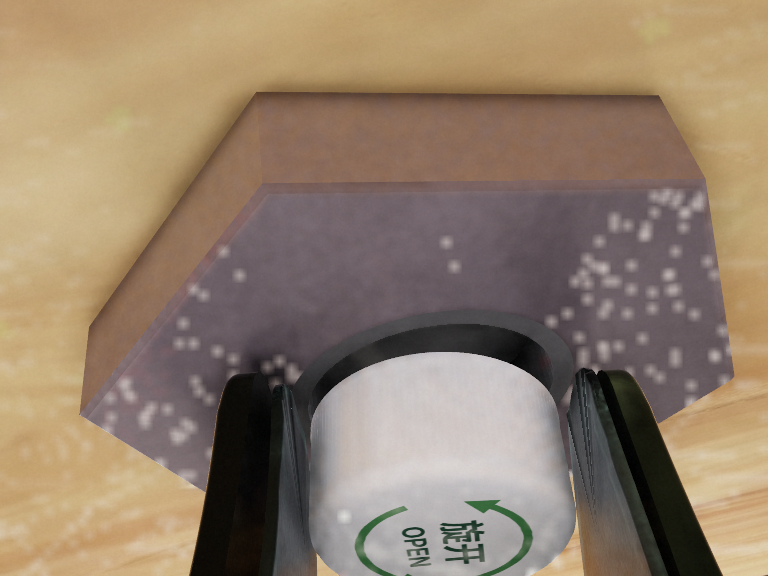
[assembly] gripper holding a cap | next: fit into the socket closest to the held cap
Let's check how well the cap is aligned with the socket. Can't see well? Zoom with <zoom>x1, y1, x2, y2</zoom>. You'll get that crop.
<zoom>180, 176, 580, 576</zoom>
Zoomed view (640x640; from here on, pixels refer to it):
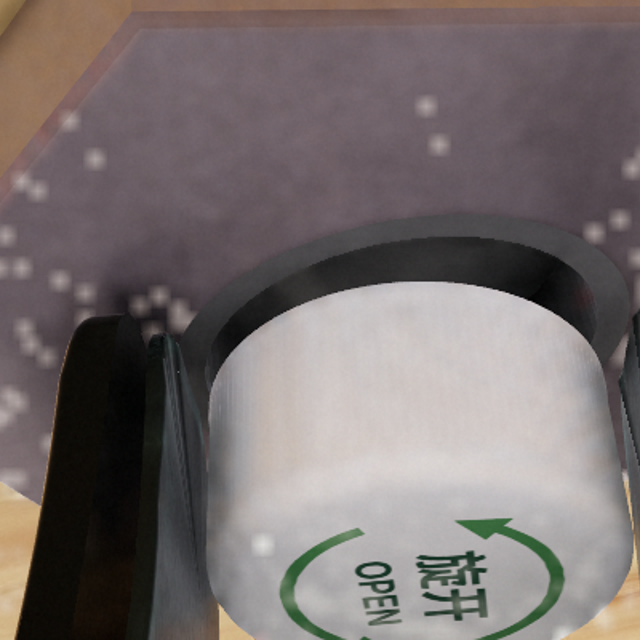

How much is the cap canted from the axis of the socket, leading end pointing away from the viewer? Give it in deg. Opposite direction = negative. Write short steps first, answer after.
If it were straight, the cap would be seen about 62° from end-on
It's seen about 55° from end-on
Its tail end leans 62 - 55 = 7° toward the viewer, so its leading end points away from the viewer
Answer: 7

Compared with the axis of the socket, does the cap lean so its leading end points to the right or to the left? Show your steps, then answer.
Leading end at (406, 407)
10 mm back along its center line: (416, 523)
If it were straight, that would be at (431, 528)
The difference has a component of 13.4 px to the left
At about 13.86 px/mm, that's 13.4 / 13.86 = 1.0 mm
Its tail end leans asin(1.0 / 10) = 6° that way, so its leading end points to the right
Answer: Right

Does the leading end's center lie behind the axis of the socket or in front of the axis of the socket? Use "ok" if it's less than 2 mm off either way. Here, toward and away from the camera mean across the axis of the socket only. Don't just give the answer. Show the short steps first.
Leading end at (406, 407), socket at (403, 355)
Gap along the axis ≈ 4.7 mm
Pushed straight in, it lands at (396, 355)
Its miss has a component of 1.8 px toward the viewer
Scale that way ≈ 6.38 px/mm
Offset = 1.8 / 6.38 = 0.3 mm
Answer: ok

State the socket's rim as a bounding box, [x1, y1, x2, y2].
[205, 236, 597, 450]

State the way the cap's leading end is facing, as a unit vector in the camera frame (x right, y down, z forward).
[-0.03, -0.71, 0.70]

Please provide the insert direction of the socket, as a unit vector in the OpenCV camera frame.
[-0.14, -0.77, 0.62]

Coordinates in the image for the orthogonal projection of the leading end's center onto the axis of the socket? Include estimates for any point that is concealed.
(413, 407)
